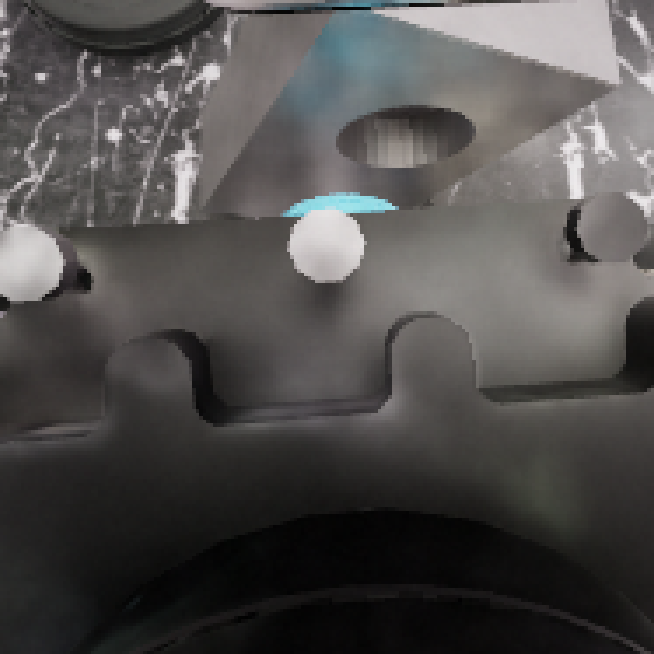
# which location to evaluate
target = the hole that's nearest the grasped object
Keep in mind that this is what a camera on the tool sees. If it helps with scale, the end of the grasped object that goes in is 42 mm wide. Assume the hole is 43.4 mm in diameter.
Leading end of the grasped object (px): (340, 217)
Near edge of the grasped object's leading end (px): (335, 189)
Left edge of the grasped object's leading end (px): (282, 221)
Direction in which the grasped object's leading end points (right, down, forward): [-0.07, -0.94, 0.35]
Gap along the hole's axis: 25.6 mm
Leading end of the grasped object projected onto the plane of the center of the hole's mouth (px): (336, 136)
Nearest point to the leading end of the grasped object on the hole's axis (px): (411, 218)
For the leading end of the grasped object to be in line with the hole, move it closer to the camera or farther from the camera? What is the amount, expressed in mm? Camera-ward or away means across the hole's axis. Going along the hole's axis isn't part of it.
Unclear from this view: probably between 3.0 mm closer and 8.0 mm farther. I'd look again from closer, or from another side.
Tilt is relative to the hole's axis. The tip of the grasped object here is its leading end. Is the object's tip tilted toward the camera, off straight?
No.
